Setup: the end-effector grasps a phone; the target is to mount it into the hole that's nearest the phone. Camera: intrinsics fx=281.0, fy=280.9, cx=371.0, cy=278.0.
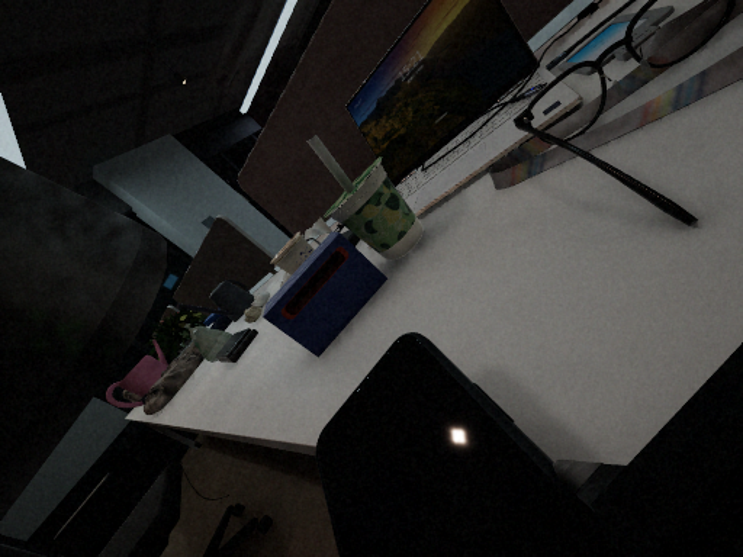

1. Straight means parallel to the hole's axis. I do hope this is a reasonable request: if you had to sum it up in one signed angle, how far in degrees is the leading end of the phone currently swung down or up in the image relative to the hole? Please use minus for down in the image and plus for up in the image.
+12°
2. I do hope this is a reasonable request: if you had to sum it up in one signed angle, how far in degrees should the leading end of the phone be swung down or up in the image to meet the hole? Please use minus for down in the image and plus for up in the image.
-12°
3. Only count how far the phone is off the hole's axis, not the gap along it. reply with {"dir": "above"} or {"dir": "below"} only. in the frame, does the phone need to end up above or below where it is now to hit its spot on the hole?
{"dir": "above"}
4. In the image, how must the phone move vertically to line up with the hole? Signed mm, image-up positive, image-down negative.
+21.0 mm
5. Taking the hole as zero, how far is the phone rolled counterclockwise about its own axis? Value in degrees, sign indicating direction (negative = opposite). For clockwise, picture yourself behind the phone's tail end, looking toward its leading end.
6
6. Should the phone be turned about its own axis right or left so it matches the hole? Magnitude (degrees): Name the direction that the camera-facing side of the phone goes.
Right, 6 degrees
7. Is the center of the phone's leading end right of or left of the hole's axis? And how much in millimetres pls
Right, 7.5 mm
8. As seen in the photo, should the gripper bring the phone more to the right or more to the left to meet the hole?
It should bring it more to the left.
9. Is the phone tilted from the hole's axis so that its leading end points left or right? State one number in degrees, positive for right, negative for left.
-7
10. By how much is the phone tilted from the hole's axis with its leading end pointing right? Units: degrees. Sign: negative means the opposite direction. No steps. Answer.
-7
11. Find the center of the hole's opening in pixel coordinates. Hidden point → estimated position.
[315, 283]
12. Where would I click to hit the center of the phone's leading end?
[364, 385]
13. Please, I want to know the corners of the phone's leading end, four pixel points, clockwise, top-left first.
[399, 331], [411, 339], [331, 436], [317, 432]
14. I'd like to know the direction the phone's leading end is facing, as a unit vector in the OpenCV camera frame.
[-0.39, -0.37, 0.84]
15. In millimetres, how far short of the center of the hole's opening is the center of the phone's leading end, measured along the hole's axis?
Unclear from nearly end-on: about 149 to 180 mm. A side view would help.
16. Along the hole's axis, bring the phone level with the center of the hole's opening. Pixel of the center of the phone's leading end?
[323, 302]
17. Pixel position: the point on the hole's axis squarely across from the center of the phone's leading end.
[349, 349]
